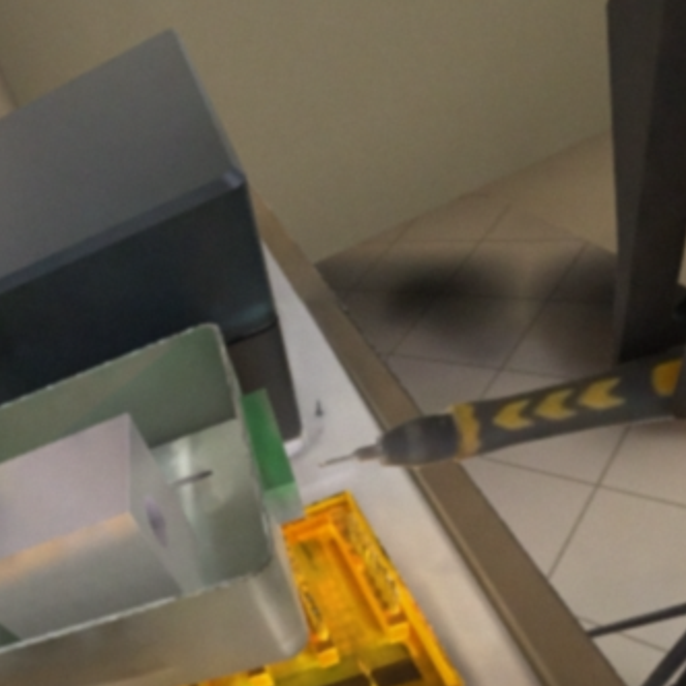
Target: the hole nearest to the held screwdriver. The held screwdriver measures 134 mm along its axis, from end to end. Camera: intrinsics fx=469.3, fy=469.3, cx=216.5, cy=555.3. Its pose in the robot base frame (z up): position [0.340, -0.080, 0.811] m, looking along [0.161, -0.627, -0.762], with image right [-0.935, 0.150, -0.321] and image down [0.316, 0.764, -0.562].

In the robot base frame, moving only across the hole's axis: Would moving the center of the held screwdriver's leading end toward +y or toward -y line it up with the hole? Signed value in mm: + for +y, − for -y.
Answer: +0.3
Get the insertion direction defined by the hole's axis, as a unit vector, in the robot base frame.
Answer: [1.00, 0.00, 0.00]
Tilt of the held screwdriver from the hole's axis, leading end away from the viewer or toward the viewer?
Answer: Away
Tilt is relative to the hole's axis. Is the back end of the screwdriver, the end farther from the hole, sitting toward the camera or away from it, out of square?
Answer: Toward the camera
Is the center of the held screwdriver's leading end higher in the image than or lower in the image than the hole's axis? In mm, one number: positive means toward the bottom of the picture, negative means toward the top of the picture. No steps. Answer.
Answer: +0.1
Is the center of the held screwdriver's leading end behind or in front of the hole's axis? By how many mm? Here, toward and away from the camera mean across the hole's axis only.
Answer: Can't tell exactly from this view: probably between 2.0 mm in front and 9.0 mm behind. I'd look again from closer, or from another side.
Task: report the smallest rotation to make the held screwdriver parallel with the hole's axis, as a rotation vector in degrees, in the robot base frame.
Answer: [0, 3, 7]
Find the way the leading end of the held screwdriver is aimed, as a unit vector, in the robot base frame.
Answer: [0.99, -0.13, 0.05]
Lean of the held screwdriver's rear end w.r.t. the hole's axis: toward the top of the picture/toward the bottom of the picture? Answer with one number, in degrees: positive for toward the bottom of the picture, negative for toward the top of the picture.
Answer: +7
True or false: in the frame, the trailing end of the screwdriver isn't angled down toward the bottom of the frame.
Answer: False
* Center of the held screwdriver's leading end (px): [319, 464]
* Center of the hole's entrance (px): [157, 522]
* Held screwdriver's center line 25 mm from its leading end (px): [410, 444]
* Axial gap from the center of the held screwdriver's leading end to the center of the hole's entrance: 50.2 mm
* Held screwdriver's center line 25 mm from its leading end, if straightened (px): [406, 433]
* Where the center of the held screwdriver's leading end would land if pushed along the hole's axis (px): [158, 522]
